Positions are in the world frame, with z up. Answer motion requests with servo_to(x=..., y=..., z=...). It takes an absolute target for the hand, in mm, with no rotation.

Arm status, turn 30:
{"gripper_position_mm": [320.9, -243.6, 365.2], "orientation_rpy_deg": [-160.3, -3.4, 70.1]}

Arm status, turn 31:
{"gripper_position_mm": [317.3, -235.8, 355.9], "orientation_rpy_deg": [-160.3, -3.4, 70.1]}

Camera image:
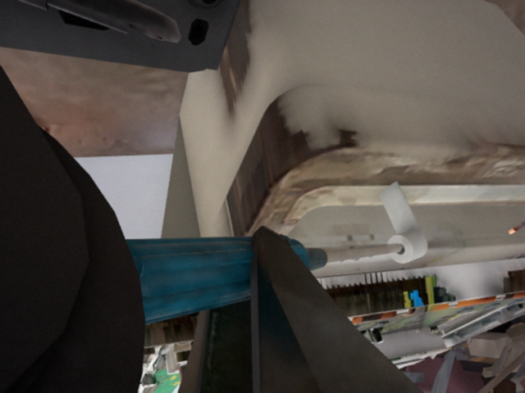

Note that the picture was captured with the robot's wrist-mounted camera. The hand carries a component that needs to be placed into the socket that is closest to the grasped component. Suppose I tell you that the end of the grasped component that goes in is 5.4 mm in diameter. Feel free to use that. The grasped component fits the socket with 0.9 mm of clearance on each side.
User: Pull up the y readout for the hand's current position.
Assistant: -235.8 mm
